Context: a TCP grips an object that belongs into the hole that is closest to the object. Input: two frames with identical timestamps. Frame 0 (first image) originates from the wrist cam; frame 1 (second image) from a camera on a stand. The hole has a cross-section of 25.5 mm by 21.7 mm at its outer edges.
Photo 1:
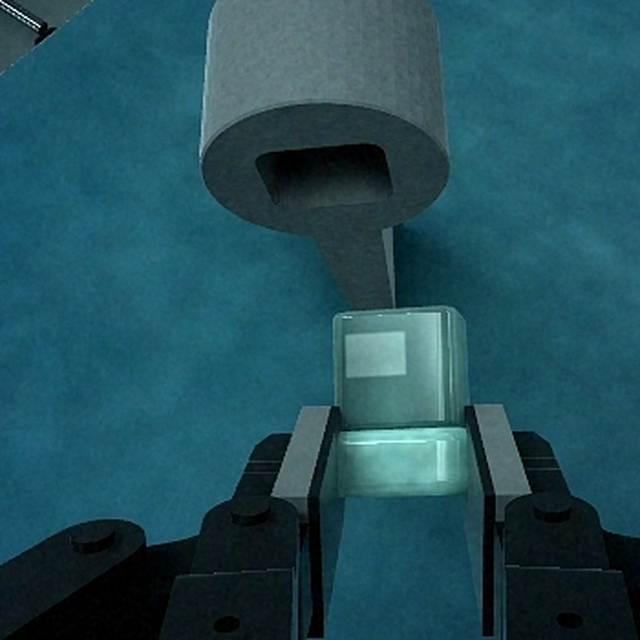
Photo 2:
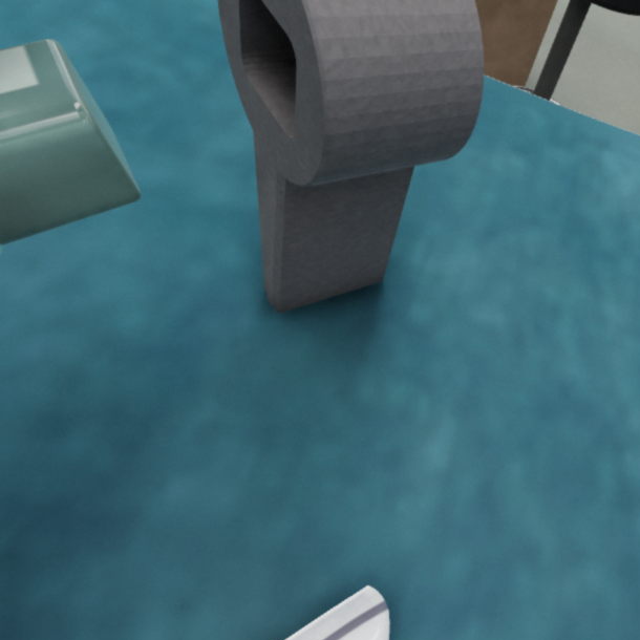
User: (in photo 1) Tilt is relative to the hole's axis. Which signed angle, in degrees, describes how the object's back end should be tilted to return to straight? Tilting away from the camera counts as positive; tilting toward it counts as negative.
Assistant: -14°

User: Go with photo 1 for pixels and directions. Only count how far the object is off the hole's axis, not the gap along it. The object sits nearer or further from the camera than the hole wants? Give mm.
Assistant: Nearer, 3.0 mm.

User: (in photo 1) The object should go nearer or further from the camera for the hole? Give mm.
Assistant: Further, 3.0 mm.

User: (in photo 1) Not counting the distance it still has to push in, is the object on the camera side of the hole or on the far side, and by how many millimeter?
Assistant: On the camera side, 3.0 mm.

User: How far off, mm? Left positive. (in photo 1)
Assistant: -13.7 mm

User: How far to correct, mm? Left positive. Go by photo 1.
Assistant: 13.7 mm
